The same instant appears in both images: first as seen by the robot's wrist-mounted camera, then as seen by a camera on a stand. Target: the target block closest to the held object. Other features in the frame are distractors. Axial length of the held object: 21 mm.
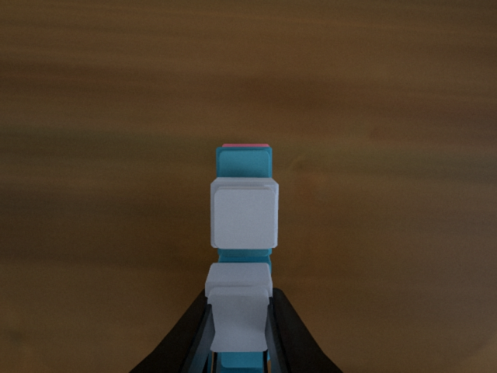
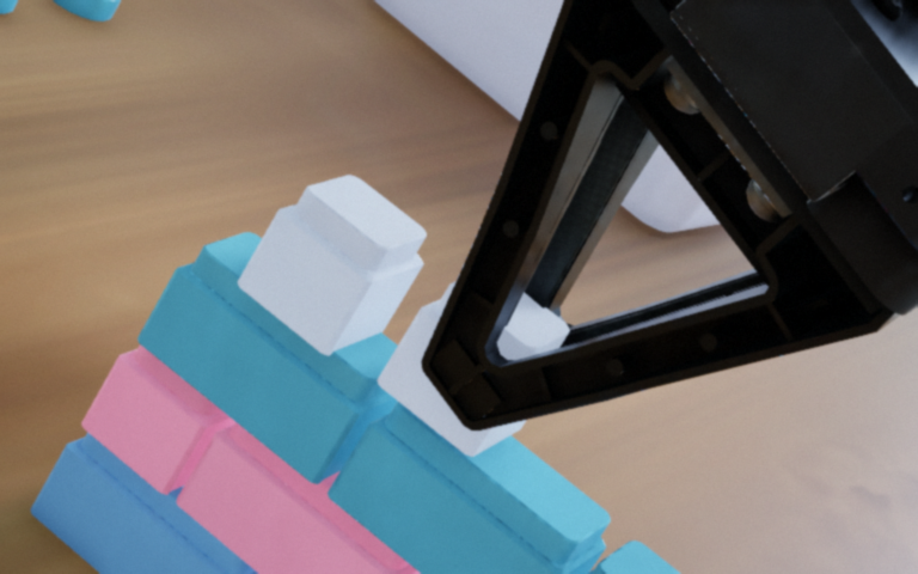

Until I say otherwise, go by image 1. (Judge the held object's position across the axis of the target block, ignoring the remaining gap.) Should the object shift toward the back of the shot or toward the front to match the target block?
Toward the back
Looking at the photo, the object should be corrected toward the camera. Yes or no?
No
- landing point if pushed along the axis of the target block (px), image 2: [443, 415]
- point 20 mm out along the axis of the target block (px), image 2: [567, 363]
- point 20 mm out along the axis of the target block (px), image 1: [244, 358]
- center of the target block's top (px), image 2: [505, 459]
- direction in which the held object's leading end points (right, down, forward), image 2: [-0.48, 0.78, 0.40]
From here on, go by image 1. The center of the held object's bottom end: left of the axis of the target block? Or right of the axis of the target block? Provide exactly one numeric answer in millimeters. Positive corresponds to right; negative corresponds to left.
-2
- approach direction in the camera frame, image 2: [-0.48, 0.79, 0.39]
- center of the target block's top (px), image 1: [244, 320]
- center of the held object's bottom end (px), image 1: [240, 289]
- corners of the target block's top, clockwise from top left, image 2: [393, 400], [441, 378], [616, 517], [574, 545]
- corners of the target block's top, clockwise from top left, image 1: [219, 270], [269, 270], [267, 368], [220, 368]
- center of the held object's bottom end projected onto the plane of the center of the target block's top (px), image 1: [240, 287]
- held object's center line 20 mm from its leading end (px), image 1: [238, 322]
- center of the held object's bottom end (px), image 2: [448, 406]
